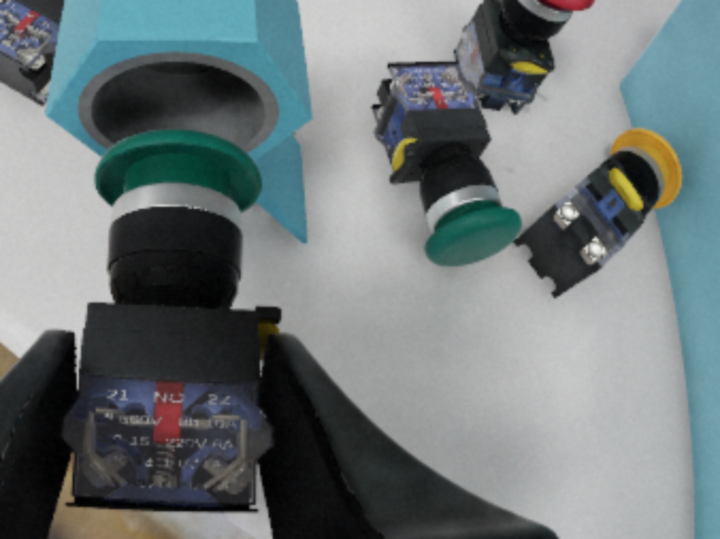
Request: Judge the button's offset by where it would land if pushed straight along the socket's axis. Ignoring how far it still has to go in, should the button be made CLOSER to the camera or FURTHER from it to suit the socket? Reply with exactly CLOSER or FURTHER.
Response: FURTHER
